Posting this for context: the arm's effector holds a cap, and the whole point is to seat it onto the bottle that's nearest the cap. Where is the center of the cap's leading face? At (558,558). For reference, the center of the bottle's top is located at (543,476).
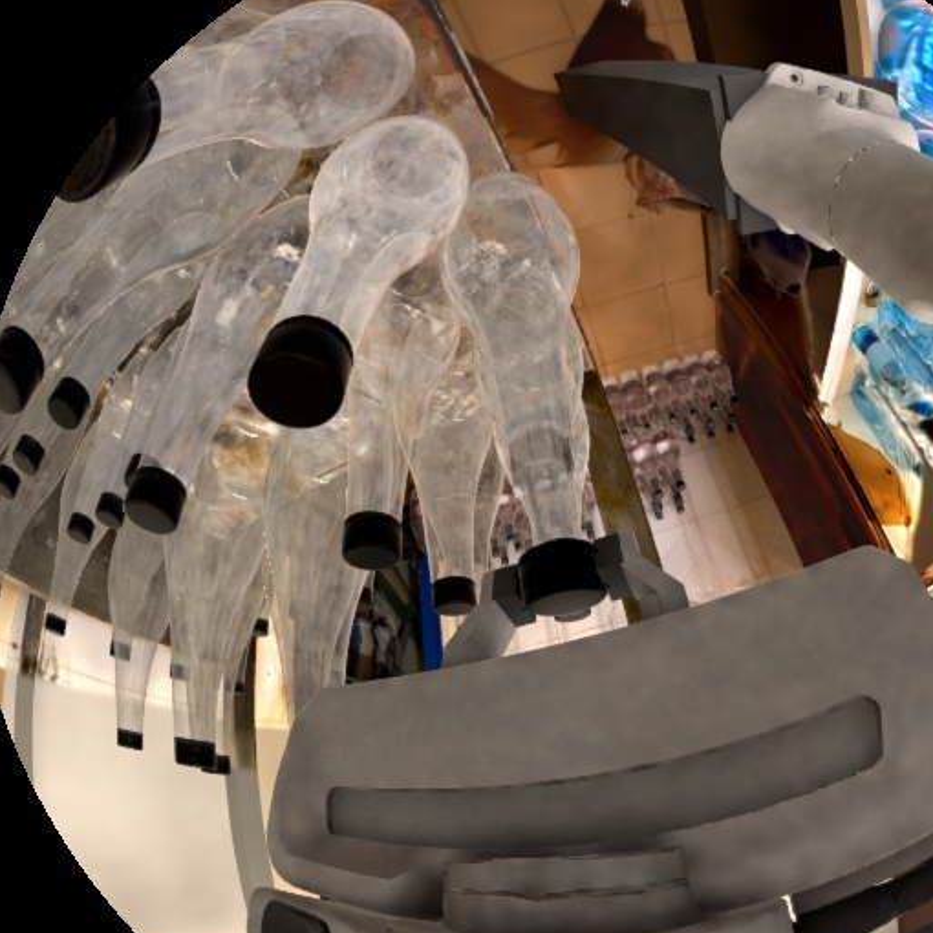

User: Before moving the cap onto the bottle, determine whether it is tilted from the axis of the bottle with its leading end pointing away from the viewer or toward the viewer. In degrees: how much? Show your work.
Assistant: If it were straight, the cap would be seen about 66° from end-on
It's seen about 65° from end-on
Its back end leans 66 - 65 = 1° toward the viewer, so its leading end points away from the viewer
Final answer: away, 1 degree
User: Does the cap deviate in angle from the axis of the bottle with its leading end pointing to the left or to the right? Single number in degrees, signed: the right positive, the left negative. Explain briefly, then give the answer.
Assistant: Leading end at (558,558)
10 mm back along its center line: (562,583)
If it were straight, that would be at (563,583)
The difference has a component of 0.1 px to the left
At about 2.83 px/mm, that's 0.1 / 2.83 = 0.0 mm
Its back end leans asin(0.0 / 10) = 0° that way
Final answer: 0
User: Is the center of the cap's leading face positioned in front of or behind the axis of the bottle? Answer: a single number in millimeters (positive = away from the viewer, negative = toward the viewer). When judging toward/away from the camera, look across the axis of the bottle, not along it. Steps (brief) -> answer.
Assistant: Leading end at (558,558), bottle at (543,476)
Gap along the axis ≈ 28.3 mm
Pushed straight on, it lands at (546,493)
Its miss has a component of 17.5 px away from the viewer
Scale that way ≈ 1.46 px/mm
Offset = 17.5 / 1.46 = 12.0 mm
Final answer: 12.0
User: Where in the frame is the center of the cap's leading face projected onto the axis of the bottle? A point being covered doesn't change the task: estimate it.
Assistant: (555,543)
